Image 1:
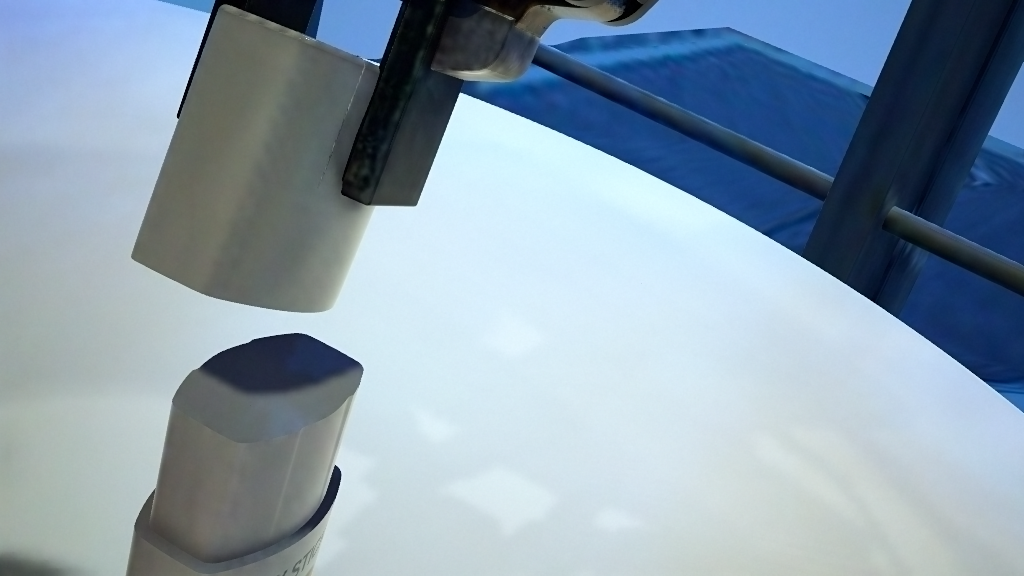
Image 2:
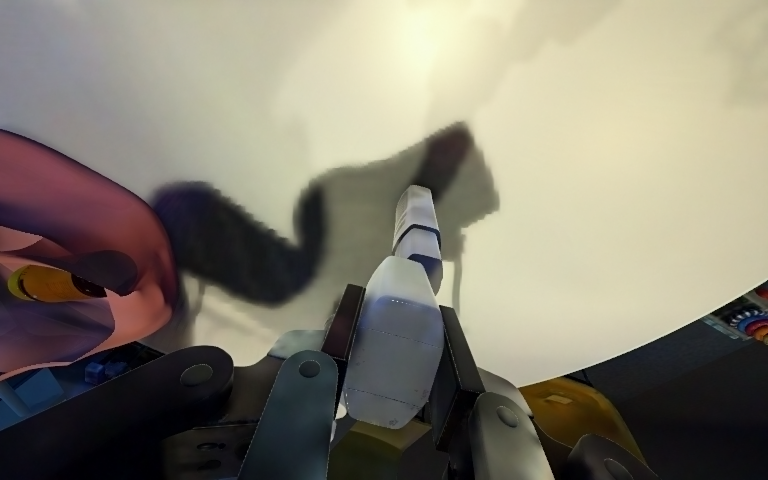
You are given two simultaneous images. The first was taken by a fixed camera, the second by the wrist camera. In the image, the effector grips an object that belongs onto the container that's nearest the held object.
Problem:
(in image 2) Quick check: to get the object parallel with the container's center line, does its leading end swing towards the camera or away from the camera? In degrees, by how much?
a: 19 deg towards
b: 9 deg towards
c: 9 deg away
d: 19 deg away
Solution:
a

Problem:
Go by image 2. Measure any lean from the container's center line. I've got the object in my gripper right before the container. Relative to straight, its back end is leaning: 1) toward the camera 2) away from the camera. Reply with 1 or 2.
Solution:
1

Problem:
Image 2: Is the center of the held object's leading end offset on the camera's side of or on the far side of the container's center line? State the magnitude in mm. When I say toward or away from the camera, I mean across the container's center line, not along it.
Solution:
camera's side, 3.0 mm

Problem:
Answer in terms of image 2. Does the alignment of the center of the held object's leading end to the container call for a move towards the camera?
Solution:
no

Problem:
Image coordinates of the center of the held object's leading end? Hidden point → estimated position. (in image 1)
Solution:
(241, 280)

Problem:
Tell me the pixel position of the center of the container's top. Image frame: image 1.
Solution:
(275, 382)

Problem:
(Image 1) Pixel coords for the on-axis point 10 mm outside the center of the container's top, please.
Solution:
(286, 336)

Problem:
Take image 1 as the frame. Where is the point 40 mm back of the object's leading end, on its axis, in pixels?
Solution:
(321, 73)

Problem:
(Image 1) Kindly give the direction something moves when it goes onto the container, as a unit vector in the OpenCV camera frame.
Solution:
[-0.29, 0.86, 0.42]

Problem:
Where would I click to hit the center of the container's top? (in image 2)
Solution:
(416, 285)

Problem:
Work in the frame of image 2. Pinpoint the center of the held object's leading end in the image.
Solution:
(393, 302)

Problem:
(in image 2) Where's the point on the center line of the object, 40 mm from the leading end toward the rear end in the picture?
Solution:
(391, 358)

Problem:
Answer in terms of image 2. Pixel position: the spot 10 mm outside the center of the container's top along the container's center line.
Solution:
(416, 299)

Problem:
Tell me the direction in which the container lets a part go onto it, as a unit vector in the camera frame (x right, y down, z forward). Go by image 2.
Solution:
[0.09, -0.52, 0.85]

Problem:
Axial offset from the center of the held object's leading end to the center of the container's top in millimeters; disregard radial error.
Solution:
15.9 mm

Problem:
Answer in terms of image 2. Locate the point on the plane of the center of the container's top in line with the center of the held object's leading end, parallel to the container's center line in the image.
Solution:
(395, 280)

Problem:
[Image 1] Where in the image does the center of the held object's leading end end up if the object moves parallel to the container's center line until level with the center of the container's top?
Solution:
(224, 354)

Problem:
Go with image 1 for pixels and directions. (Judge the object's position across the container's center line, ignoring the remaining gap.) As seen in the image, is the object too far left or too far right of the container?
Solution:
Too far left
